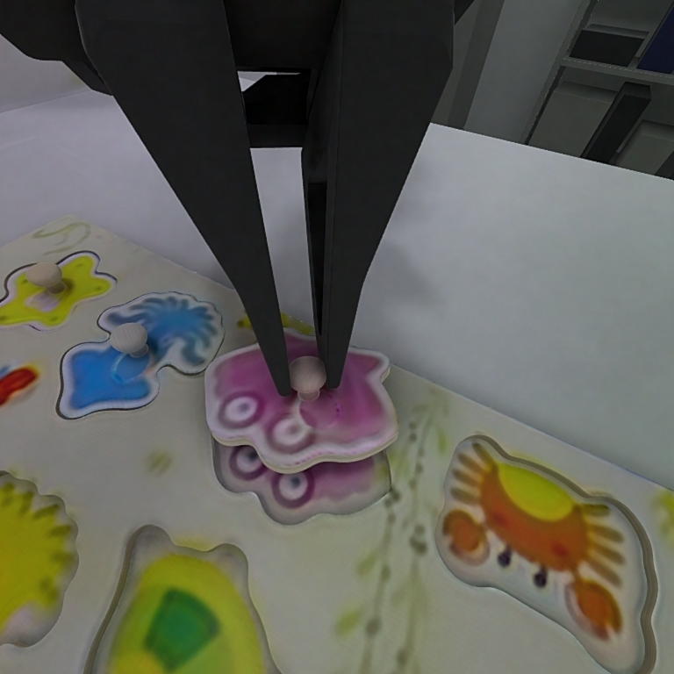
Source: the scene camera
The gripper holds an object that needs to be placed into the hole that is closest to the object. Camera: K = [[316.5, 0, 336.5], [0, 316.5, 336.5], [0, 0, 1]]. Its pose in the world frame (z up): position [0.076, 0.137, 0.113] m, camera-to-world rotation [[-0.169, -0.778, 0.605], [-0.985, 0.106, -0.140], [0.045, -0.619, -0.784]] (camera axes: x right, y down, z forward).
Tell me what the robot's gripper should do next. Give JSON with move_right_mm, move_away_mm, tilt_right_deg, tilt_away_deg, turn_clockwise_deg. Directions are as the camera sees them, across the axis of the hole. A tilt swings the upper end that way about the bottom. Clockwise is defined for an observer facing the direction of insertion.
{"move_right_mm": -1.5, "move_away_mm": -8.0, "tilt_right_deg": 1, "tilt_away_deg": -13, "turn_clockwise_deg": 0}
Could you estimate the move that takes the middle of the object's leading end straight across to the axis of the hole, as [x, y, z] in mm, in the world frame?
[-8.0, 1.5, 0.0]
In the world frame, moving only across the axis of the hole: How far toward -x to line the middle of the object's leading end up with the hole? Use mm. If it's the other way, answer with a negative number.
+8.0
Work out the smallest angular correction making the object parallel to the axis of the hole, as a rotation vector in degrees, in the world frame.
[1, -13, 0]
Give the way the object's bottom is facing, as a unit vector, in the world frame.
[-0.22, -0.01, -0.98]
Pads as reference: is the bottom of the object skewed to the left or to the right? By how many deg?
Right, 1 deg
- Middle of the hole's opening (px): (300, 432)
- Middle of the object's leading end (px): (301, 392)
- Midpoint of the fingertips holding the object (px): (307, 386)
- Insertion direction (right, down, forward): [-0.04, 0.62, 0.78]
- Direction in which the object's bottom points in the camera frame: [0.00, 0.77, 0.64]
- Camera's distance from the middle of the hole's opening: 11.4 cm
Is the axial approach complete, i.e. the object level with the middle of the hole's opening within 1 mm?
No
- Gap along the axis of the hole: 13.3 mm
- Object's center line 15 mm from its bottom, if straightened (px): (299, 367)
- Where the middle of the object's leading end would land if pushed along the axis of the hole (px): (303, 410)
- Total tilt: 13 deg
